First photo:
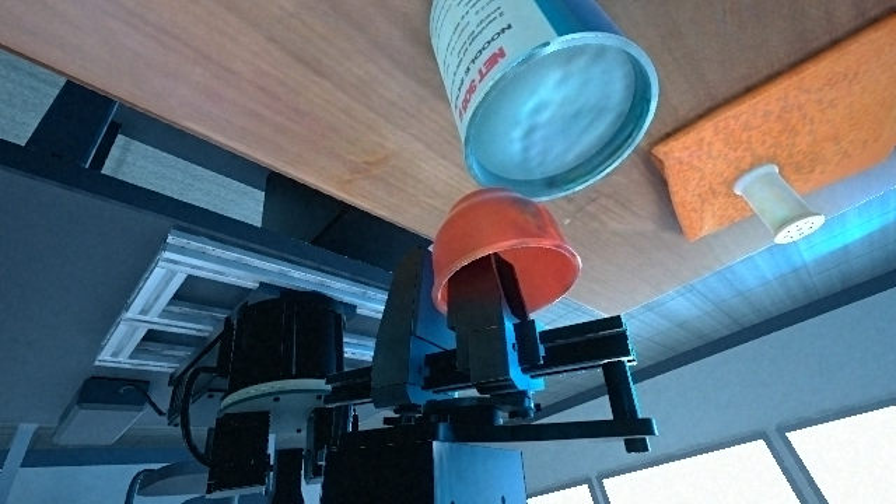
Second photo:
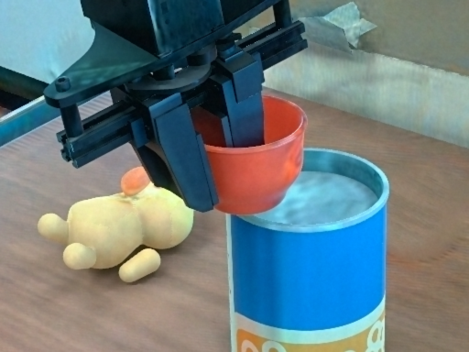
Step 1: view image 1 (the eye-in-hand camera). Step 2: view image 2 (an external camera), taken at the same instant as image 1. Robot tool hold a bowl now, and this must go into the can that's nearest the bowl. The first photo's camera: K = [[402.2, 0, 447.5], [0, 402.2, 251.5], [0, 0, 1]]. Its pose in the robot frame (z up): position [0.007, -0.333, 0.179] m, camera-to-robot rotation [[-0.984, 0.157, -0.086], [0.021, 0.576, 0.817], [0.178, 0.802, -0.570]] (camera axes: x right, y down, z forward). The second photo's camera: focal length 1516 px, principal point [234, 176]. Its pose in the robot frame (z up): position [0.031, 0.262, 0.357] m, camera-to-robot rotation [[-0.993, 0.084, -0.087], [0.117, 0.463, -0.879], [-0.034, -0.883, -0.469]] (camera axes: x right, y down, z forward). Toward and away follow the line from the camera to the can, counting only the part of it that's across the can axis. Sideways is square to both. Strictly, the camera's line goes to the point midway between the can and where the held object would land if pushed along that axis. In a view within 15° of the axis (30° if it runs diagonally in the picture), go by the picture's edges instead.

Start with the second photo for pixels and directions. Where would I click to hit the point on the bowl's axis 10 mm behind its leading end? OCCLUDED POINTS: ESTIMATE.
[244, 174]
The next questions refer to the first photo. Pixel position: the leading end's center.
[485, 213]
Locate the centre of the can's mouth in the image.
[559, 135]
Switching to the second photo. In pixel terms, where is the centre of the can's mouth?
[305, 185]
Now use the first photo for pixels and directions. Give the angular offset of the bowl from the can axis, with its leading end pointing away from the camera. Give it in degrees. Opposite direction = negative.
1
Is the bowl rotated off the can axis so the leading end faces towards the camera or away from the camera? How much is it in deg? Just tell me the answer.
1° away
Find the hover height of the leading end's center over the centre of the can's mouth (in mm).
9.0
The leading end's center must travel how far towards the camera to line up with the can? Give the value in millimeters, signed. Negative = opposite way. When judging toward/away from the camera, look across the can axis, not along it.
11.5
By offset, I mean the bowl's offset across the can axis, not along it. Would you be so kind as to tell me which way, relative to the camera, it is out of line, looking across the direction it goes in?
Away from the camera
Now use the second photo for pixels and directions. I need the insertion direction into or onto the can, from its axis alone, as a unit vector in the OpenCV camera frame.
[0.03, 0.88, 0.47]
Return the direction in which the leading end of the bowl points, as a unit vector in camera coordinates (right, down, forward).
[0.06, 0.89, 0.46]
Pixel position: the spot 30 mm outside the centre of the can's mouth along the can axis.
[304, 115]
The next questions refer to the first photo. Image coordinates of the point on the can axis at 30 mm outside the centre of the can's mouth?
[594, 201]
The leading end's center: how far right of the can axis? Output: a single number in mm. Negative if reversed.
-32.5
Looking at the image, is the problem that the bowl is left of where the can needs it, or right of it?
It's left of it.
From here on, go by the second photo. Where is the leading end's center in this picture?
[246, 199]
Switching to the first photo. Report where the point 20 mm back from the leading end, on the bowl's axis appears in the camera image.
[498, 258]
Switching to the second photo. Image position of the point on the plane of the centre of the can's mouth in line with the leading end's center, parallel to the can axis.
[246, 220]
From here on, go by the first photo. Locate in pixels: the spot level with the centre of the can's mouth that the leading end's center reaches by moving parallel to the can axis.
[480, 194]
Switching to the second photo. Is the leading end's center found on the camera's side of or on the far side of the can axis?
Camera's side
